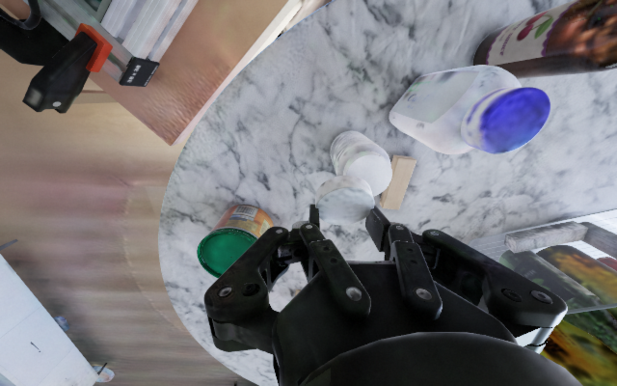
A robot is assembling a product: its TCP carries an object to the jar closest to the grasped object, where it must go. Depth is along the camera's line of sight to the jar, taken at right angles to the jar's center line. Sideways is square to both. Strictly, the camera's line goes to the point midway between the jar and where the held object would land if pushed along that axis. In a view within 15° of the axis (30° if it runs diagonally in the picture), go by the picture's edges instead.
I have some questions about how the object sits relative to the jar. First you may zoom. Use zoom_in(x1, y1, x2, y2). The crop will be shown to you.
zoom_in(250, 100, 420, 270)
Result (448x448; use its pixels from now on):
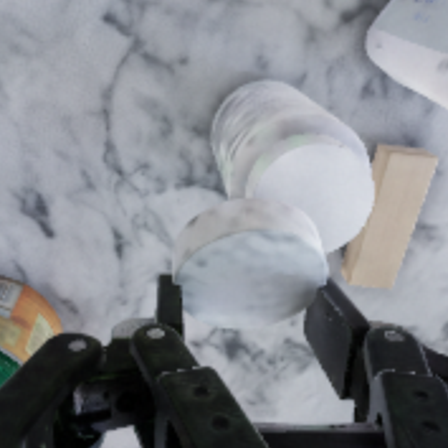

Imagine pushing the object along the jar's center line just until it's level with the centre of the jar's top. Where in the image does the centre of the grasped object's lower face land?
x=238, y=234

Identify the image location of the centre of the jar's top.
x=312, y=202

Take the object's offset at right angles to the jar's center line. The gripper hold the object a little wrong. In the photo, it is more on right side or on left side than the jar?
Left side

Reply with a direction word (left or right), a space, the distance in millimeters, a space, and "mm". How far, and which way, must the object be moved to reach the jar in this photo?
right 26.7 mm

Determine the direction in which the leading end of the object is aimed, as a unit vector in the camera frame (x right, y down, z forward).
[0.00, -0.70, 0.72]

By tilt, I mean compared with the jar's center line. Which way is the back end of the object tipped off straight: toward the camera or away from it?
The back end is tipped away from the camera.

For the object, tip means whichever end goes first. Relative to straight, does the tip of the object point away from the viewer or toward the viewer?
toward

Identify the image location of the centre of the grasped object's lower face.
x=244, y=252

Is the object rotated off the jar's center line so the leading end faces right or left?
Right

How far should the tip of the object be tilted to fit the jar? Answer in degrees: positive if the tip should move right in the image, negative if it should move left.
-9°
